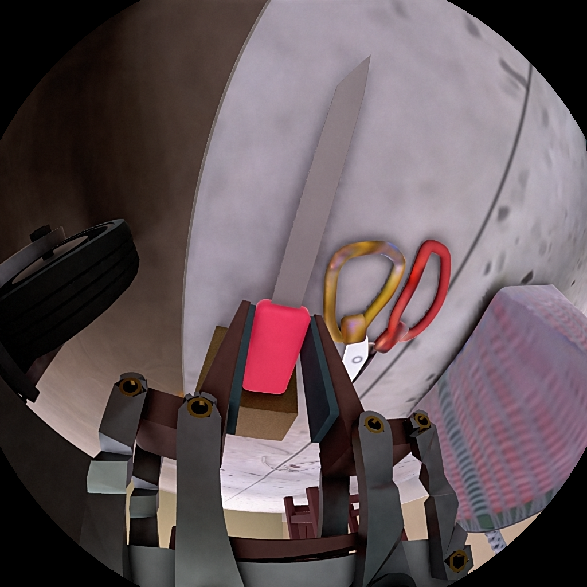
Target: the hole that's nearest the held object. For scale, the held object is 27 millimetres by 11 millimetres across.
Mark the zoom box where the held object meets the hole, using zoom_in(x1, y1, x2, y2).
zoom_in(140, 230, 370, 460)
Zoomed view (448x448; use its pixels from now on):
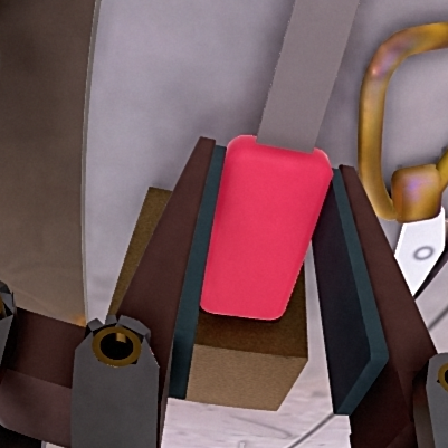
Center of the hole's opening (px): (240, 303)
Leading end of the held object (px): (239, 307)
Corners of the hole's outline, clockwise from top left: (200, 282), (281, 294), (281, 324), (195, 312)
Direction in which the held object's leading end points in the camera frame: [-0.26, 0.89, 0.38]
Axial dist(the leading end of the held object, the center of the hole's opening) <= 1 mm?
No
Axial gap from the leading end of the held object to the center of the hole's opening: 7.4 mm
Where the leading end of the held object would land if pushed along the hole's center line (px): (235, 319)
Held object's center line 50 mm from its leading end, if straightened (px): (270, 192)
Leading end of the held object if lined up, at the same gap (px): (243, 291)
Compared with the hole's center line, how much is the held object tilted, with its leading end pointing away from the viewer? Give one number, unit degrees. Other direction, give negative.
-9
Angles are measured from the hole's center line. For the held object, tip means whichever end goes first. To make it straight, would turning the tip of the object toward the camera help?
No
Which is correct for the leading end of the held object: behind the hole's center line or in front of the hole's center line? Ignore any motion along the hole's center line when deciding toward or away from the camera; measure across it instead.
In front
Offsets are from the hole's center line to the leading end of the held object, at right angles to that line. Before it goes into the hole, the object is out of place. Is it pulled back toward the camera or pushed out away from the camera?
Pulled back
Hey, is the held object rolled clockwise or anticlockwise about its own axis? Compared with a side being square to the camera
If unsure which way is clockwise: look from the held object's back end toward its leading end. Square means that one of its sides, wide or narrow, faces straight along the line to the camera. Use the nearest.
Anticlockwise
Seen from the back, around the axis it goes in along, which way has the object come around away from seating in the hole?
Counterclockwise
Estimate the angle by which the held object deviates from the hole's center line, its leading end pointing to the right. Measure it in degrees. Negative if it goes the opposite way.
0
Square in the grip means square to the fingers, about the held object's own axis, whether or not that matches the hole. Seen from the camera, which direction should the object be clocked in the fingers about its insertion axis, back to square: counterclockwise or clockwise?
clockwise
